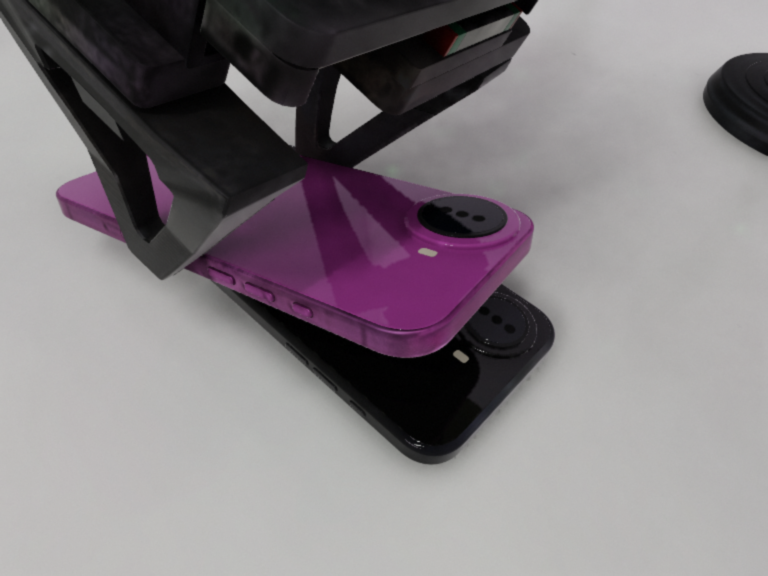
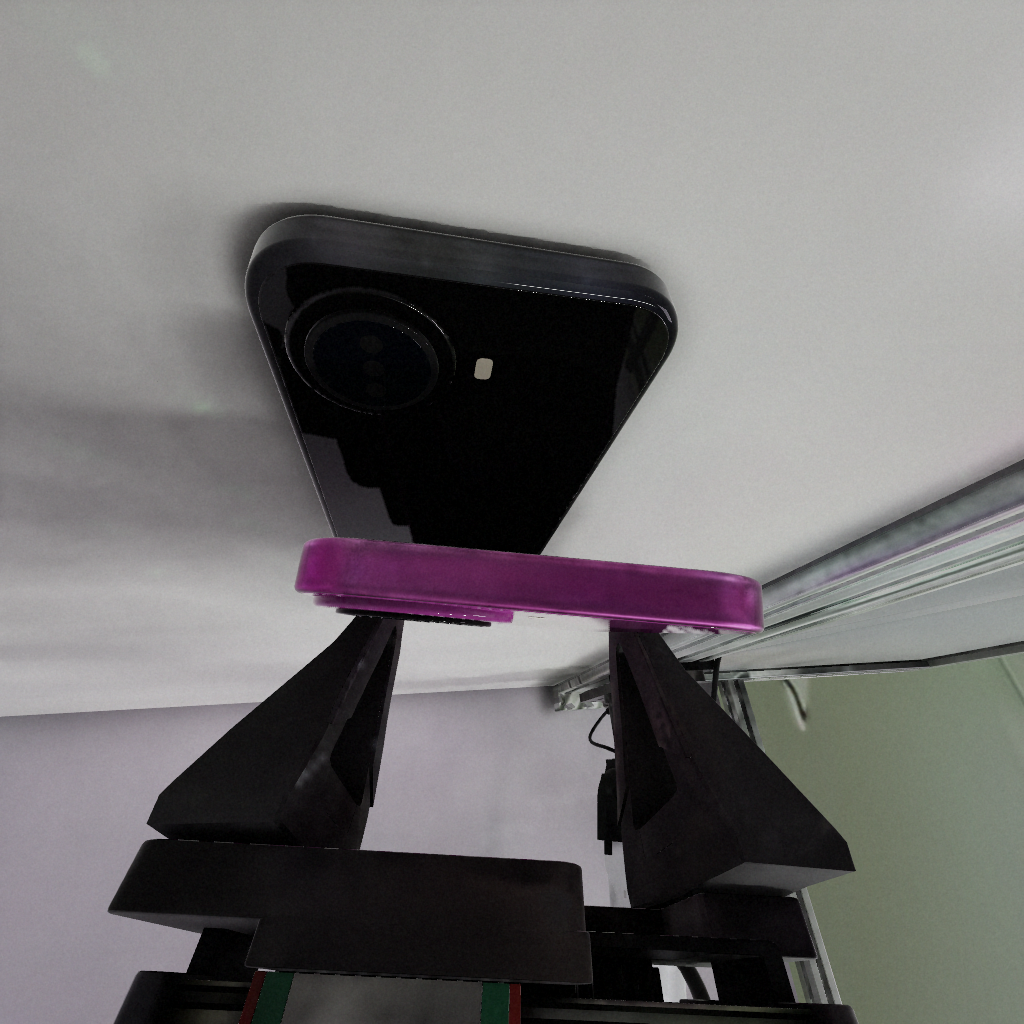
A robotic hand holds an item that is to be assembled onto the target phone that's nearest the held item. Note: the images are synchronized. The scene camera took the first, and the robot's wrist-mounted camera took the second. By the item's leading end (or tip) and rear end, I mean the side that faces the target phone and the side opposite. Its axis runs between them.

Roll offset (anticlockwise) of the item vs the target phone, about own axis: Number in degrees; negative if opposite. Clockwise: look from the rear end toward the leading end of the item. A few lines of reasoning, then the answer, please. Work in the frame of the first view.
Across its leading end, its midline runs from [193, 274] to [348, 185]
Matched to the target phone, that would run from [181, 268] to [359, 189]
So it's rolled about 8° anticlockwise
So: +8
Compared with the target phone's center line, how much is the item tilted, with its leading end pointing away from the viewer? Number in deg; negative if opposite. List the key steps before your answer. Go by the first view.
Leading end at [281, 224]
10 mm back along its center line: [277, 195]
If it were straight, that would be at [279, 199]
The difference has a component of 5.3 px away from the viewer
At about 2.08 px/mm, that's 5.3 / 2.08 = 2.5 mm
Its rear end leans asin(2.5 / 10) = 14° that way, so its leading end points toward the viewer
So: -14
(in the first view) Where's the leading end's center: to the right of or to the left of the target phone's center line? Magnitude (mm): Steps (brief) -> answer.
Leading end at [281, 224], target phone at [342, 261]
Gap along the axis ≈ 22.1 mm
Pushed straight on, it lands at [284, 271]
Its miss has a component of 58.1 px to the left
Scale that way ≈ 2.85 px/mm
Offset = 58.1 / 2.85 = 20.4 mm
So: 20.4 mm left
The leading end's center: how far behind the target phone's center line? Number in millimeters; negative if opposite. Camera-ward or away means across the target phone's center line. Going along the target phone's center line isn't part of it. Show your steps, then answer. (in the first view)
The first view: leading end at [281, 224], target phone at [342, 261]
The second view: leading end at [513, 594], target phone at [451, 511]
Let g be the gap along the axis, d the offset away from the first view's camera, and s the offset to the right in the first view
s ≈ -20.4 mm
In the first view it looks 10.9 mm out along the axis: 0.7 g + 0.71 d + 0.05 s = 10.9
In the second view it looks 17.5 mm across the axis (right is positive): -0.73 d - 0.69 s = 17.5
Solving: g = 21.8 mm, d = -4.7 mm
So: -4.7
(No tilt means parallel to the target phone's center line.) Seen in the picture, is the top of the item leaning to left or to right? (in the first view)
left
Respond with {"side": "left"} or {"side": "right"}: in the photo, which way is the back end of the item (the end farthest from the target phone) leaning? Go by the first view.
{"side": "left"}
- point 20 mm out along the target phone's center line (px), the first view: [344, 219]
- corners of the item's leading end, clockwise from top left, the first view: [48, 211], [210, 148], [543, 238], [422, 374]
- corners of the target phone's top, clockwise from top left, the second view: [214, 234], [709, 303], [519, 589], [351, 591]
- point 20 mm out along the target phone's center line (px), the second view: [452, 576]
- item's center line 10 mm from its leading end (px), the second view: [510, 629]
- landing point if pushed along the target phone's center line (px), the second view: [507, 527]
